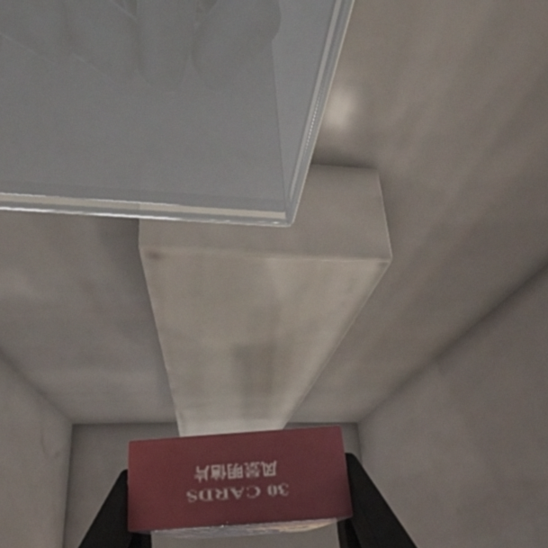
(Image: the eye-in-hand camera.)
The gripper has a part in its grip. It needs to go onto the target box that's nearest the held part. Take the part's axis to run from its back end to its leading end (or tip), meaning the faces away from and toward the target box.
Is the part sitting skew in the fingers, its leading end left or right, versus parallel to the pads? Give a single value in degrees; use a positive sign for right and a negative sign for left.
0

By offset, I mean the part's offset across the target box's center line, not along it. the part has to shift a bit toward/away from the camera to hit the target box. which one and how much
away, 10 mm

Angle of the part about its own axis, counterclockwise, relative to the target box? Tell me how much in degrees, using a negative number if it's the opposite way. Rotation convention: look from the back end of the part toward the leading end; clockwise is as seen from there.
8

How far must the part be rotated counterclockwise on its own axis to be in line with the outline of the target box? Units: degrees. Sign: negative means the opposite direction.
-8

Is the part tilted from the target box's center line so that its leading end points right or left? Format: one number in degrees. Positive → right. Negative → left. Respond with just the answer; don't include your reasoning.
-1

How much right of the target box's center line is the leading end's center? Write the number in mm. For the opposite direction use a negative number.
-1

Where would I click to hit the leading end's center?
[240, 466]

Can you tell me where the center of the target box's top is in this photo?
[239, 397]

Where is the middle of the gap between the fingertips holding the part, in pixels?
[238, 470]

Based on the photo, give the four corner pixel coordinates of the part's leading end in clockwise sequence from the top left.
[126, 438], [341, 422], [301, 482], [188, 490]

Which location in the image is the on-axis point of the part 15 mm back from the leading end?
[243, 508]

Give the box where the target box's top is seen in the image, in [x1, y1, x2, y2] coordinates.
[135, 245, 398, 447]

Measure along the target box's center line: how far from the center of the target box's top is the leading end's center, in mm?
31 mm
